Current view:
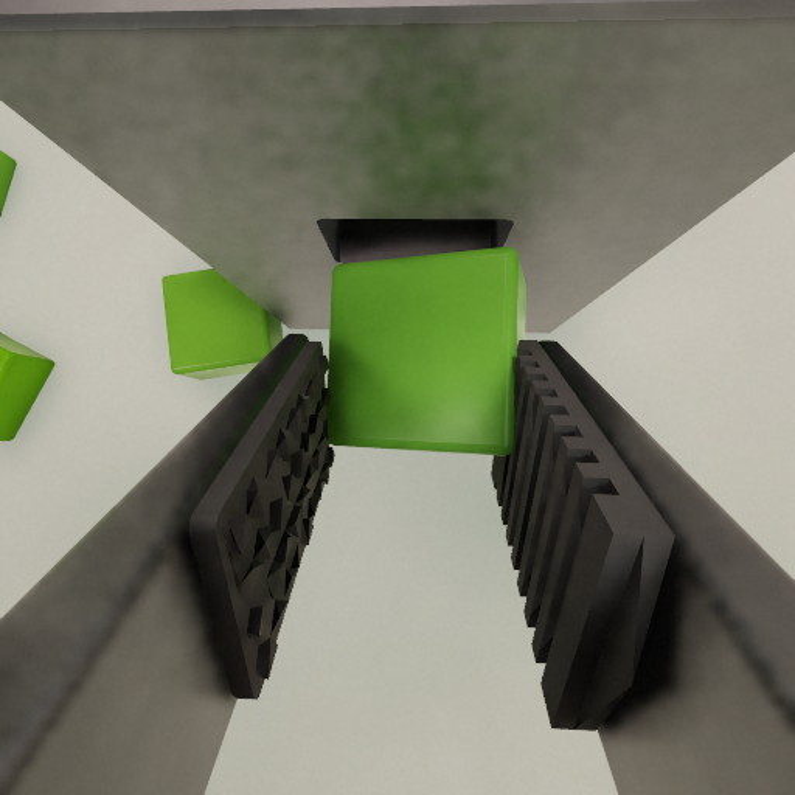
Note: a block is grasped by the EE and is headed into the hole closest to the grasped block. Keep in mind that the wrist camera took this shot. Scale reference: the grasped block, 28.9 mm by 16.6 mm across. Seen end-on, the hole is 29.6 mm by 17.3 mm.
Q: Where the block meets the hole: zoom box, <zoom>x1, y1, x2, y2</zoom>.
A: <zoom>270, 70, 690, 490</zoom>
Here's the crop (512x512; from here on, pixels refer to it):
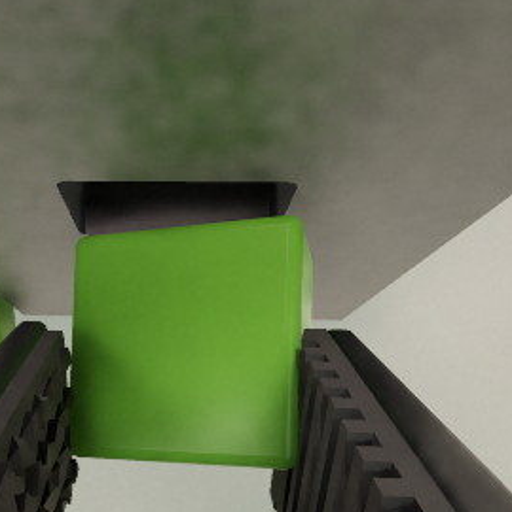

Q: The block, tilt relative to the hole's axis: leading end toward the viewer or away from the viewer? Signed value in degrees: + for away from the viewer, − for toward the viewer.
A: -1.4

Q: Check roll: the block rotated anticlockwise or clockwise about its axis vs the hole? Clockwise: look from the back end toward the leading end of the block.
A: anticlockwise

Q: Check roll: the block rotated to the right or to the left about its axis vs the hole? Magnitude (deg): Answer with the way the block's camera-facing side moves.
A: left, 17.8°

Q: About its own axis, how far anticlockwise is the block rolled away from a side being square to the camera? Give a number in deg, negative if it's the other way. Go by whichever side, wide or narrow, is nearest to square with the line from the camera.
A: 16.6

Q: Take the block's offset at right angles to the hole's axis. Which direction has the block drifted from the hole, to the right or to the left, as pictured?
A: It has drifted to the right.

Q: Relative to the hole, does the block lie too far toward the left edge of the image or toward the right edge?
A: It lies too far toward the right edge.

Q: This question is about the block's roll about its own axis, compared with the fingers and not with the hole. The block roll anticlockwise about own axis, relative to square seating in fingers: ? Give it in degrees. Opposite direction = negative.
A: 18.6

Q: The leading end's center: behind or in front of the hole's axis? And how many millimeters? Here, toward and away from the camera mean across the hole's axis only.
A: in front, 1 mm

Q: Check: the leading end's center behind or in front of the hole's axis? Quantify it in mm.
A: in front, 1 mm
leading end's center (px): [197, 245]
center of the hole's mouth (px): [176, 212]
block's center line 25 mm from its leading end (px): [191, 431]
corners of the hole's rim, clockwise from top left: [54, 181], [299, 182], [274, 237], [80, 235]
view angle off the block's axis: 71.0°
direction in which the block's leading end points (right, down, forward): [0.03, -1.00, 0.05]
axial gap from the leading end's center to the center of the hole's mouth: 5 mm
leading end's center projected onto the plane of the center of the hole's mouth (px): [198, 210]
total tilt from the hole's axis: 1.5°
